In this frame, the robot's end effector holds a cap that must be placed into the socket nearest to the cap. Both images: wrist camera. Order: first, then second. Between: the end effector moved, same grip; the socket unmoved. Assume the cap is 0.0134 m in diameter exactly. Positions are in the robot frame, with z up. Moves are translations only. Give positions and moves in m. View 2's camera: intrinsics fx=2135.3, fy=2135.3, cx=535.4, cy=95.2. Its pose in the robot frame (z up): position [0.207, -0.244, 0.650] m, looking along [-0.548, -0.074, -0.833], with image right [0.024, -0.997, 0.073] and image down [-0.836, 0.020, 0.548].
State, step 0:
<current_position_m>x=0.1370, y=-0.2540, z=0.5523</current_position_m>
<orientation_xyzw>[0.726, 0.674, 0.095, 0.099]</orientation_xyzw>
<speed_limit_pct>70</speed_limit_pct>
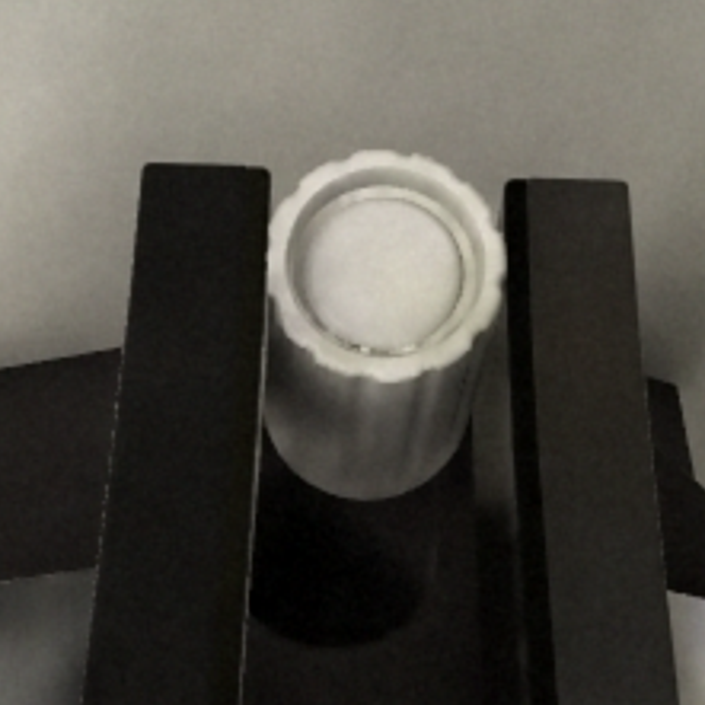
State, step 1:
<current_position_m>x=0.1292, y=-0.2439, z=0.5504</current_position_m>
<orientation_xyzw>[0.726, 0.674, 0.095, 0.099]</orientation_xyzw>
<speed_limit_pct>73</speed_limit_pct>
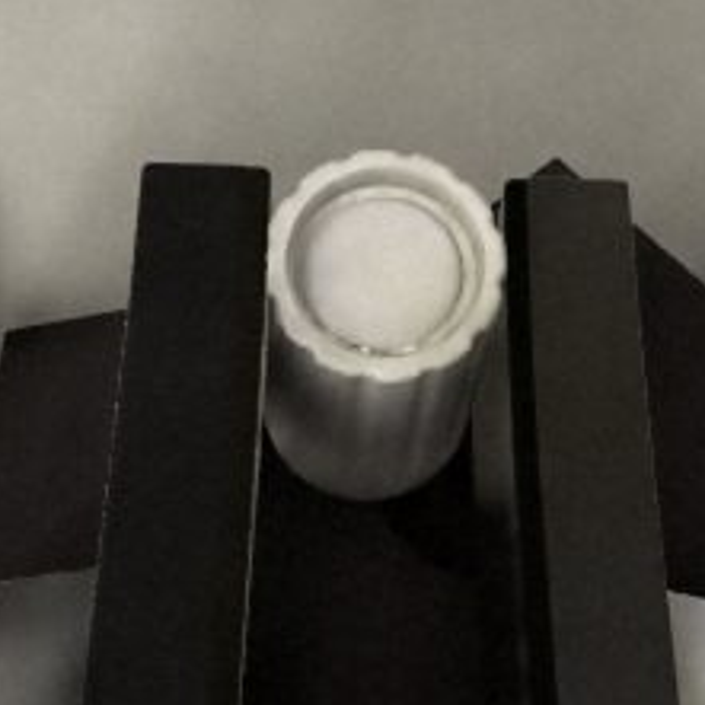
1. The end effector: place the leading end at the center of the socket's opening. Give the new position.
x=0.1243, y=-0.2514, z=0.5531
